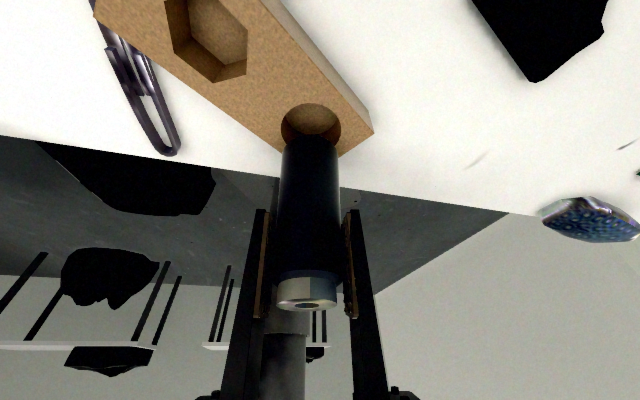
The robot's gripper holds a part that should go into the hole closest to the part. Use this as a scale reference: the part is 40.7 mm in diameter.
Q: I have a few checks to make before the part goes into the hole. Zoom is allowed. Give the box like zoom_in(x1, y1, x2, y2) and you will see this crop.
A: zoom_in(110, 10, 450, 350)
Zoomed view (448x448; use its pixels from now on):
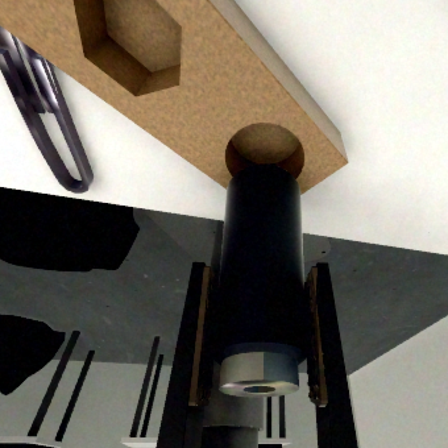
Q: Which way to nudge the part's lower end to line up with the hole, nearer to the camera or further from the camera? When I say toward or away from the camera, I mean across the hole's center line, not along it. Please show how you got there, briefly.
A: Leading end at (263, 192), hole at (264, 160)
Gap along the axis ≈ 9.3 mm
Pushed straight in, it lands at (264, 181)
Its miss has a component of 20.5 px further from the camera
Scale that way ≈ 1.48 px/mm
Offset = 20.5 / 1.48 = 13.9 mm
Answer: Nearer
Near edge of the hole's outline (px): (265, 122)
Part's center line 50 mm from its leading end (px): (263, 266)
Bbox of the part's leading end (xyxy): [228, 162, 298, 216]
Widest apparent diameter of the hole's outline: 80 px
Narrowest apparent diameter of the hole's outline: 69 px
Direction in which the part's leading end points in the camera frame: [-0.02, -0.80, 0.60]
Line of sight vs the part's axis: 41°
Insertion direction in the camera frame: [-0.01, -0.79, 0.61]
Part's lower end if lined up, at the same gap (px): (264, 171)
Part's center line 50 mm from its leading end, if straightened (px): (262, 265)
